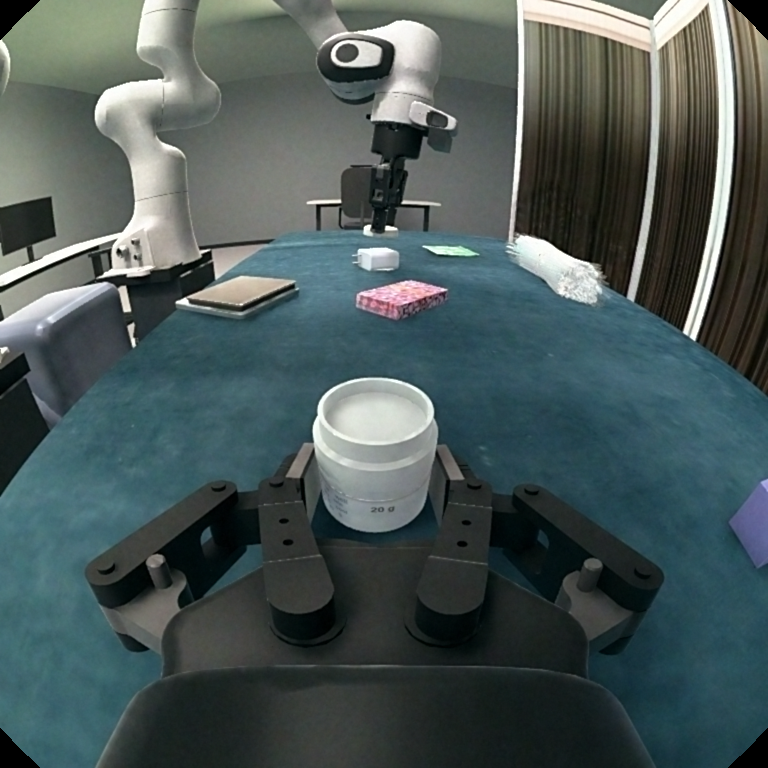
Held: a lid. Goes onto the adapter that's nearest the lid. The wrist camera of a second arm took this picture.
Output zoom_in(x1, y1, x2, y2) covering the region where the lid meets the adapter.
zoom_in(340, 170, 440, 270)
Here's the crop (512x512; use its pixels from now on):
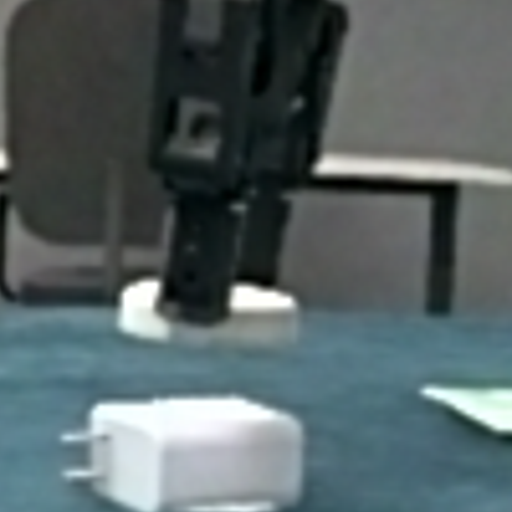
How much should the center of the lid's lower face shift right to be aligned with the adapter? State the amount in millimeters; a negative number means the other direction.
-3.6
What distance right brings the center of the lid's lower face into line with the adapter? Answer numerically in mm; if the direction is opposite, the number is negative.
-3.6
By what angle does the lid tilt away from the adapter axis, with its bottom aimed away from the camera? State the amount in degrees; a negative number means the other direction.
2
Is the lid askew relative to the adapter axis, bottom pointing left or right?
Left
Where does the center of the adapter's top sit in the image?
(195, 411)
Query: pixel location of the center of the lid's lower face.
(208, 333)
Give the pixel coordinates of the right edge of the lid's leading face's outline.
(297, 340)
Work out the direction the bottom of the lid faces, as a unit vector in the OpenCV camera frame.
[-0.08, 0.84, 0.54]
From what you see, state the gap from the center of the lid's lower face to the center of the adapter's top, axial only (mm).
26.4 mm
